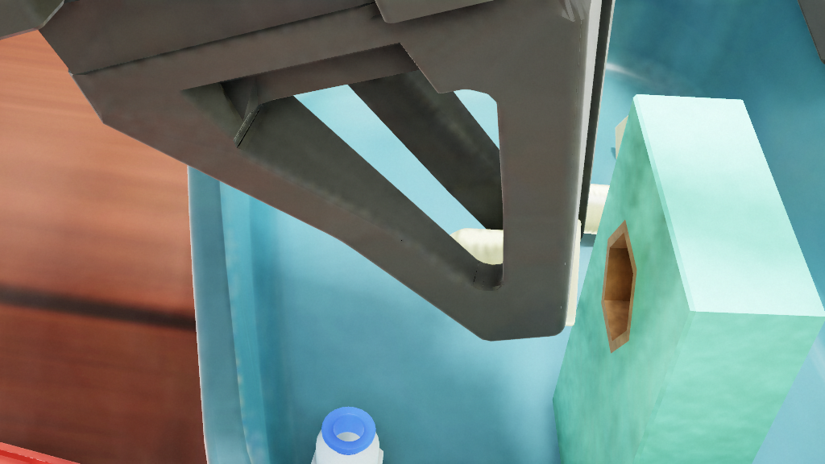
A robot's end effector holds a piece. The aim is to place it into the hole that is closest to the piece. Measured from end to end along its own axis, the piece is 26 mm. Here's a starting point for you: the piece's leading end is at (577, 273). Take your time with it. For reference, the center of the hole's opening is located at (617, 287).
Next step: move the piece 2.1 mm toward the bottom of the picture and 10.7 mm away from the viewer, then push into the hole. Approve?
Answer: No. Swing the piece's back end 11.7° toward the viewer, pivoting on its leading end. Then make that move, and slide it straight in.
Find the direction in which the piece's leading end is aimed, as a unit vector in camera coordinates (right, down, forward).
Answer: [0.99, 0.06, -0.14]
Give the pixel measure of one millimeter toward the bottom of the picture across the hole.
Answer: 5.6
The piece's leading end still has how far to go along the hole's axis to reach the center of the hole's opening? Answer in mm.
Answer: 9.7 mm
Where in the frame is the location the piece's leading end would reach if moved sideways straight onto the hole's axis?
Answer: (564, 285)
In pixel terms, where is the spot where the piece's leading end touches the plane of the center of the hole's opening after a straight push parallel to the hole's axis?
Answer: (634, 276)
